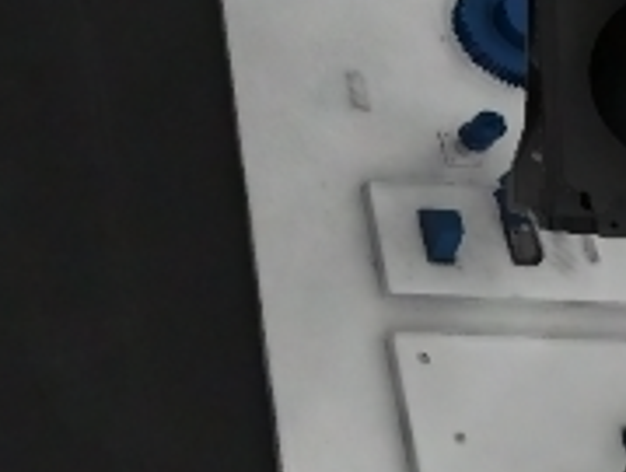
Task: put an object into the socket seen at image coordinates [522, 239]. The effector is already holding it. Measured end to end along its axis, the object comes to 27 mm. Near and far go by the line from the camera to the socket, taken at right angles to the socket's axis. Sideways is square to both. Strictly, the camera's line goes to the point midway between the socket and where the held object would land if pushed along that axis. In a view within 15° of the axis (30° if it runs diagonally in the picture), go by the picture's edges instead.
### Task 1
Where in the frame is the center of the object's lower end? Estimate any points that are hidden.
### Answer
(509, 209)
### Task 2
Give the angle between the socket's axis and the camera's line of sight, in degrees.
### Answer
37 degrees
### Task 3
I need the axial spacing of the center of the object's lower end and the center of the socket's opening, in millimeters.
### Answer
3 mm
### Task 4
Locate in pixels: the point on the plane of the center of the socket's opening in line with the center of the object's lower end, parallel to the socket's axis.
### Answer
(505, 211)
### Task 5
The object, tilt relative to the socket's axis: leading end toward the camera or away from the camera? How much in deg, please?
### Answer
Can't tell exactly from this view: probably between 22 degrees toward and 11 degrees away. A closer look or another angle would help.
